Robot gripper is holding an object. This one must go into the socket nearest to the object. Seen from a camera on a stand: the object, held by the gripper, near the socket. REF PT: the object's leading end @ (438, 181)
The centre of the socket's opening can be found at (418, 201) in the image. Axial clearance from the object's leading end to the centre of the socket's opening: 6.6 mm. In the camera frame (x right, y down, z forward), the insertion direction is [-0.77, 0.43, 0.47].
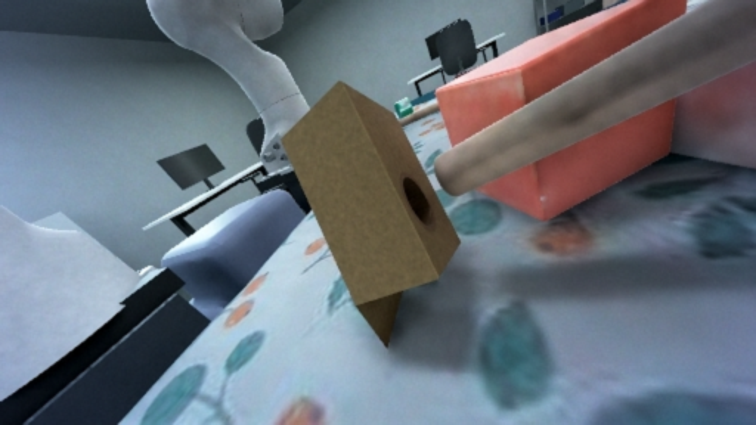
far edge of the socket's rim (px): (425, 197)
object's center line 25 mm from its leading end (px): (509, 144)
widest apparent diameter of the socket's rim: 55 px
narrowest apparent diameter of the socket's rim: 17 px
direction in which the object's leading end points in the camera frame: [-0.78, 0.40, 0.48]
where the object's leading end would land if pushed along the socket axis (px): (423, 189)
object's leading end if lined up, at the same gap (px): (436, 192)
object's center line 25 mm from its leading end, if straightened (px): (508, 143)
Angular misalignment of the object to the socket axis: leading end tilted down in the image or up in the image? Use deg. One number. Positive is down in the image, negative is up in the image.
-1
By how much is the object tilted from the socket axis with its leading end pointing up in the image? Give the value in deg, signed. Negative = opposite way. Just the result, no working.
1
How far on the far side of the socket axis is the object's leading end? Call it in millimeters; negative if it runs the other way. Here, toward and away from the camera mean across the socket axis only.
12
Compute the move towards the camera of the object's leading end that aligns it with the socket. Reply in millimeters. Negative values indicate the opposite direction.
12
